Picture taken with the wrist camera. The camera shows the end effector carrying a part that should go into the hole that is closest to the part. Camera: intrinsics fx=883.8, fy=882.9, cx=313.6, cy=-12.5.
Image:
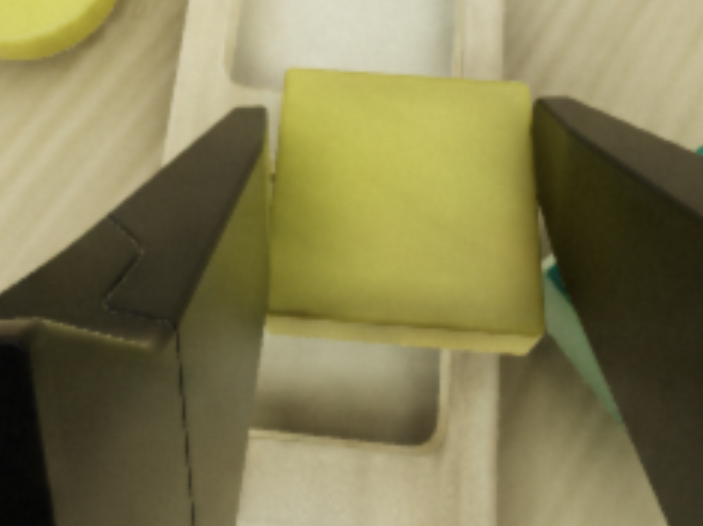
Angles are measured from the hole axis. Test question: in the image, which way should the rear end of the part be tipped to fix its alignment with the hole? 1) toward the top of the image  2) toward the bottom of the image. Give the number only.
2
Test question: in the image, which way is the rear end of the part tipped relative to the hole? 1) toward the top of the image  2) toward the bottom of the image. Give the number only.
1
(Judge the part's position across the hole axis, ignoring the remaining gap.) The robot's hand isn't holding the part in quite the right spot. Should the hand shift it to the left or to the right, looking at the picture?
It should shift it to the left.
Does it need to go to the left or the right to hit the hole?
left
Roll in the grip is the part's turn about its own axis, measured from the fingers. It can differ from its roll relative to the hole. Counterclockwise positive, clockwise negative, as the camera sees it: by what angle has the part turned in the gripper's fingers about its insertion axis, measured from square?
-6°
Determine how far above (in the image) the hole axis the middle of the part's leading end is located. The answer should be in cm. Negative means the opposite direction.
0.79
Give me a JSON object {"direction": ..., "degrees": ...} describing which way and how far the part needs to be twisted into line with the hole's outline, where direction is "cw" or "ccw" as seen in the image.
{"direction": "cw", "degrees": 2}
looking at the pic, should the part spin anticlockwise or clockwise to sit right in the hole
clockwise
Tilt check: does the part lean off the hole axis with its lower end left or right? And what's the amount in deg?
Left, 1°
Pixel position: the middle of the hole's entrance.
(320, 295)
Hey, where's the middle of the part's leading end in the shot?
(397, 218)
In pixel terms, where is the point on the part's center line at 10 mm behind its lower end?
(404, 189)
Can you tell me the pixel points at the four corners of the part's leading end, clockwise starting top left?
(286, 101), (514, 116), (528, 357), (262, 336)
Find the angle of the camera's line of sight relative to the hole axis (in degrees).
4°
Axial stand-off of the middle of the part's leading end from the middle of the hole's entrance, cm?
Can't tell exactly from nearly end-on: probably 1.40 to 2.90 cm. A side view would settle it.
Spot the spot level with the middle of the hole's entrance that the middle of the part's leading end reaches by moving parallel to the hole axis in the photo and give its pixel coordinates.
(387, 241)
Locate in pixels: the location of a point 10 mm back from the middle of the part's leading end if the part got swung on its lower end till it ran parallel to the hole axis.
(403, 205)
